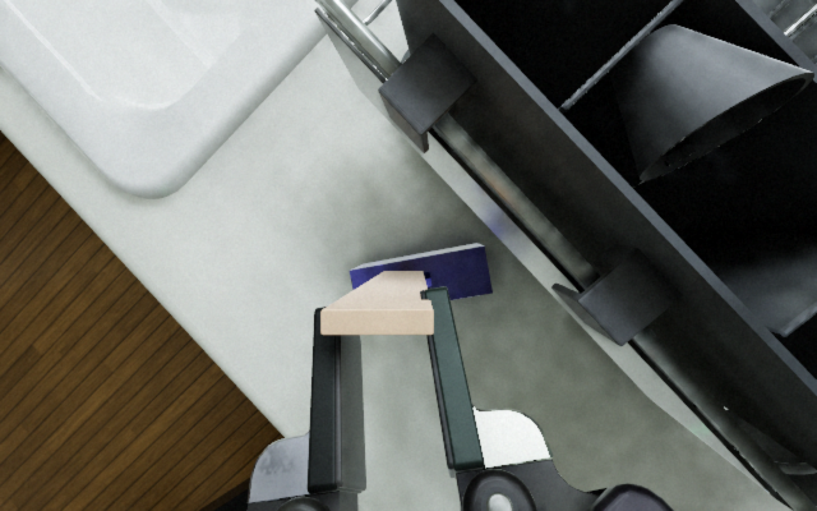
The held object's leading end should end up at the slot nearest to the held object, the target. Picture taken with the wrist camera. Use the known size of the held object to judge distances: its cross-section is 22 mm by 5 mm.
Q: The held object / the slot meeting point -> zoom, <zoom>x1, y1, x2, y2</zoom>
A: <zoom>340, 220, 470, 350</zoom>
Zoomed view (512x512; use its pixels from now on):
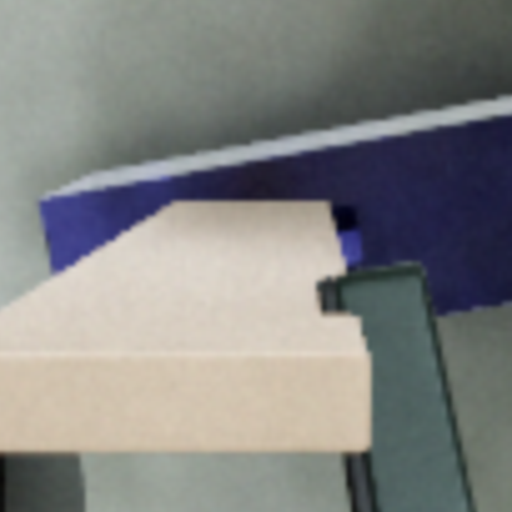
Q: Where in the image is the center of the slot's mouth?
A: (272, 248)
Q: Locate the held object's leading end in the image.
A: (251, 218)
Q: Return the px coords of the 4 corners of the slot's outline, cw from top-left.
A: (181, 234), (353, 204), (364, 261), (192, 291)
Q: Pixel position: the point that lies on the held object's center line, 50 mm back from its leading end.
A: (232, 250)
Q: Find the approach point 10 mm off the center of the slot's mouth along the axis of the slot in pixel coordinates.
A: (266, 258)
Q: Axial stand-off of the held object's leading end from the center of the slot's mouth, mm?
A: Hard to tell from nearly end-on: about 0 to 11 mm. A look from the side would help.
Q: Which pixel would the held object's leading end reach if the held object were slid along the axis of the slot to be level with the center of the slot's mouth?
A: (253, 215)
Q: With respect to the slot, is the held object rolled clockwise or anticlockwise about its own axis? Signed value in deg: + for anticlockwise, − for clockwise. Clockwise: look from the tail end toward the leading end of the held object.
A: -10
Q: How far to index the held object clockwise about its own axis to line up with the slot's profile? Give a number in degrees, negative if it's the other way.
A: -10
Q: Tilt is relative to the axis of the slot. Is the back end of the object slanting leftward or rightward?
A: It slants rightward.
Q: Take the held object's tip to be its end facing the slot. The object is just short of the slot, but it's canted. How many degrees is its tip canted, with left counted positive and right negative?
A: +3°
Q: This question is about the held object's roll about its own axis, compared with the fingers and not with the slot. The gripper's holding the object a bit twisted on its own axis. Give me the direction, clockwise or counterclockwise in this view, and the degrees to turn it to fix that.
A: Counterclockwise, 9°
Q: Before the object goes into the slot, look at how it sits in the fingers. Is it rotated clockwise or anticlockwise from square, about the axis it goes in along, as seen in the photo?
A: It's rotated clockwise from square.
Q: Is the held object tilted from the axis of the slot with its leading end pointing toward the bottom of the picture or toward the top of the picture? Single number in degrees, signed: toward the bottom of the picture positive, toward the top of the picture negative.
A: 3
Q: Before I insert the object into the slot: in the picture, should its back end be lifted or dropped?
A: Dropped
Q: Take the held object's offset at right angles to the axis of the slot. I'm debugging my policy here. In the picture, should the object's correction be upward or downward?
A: Downward
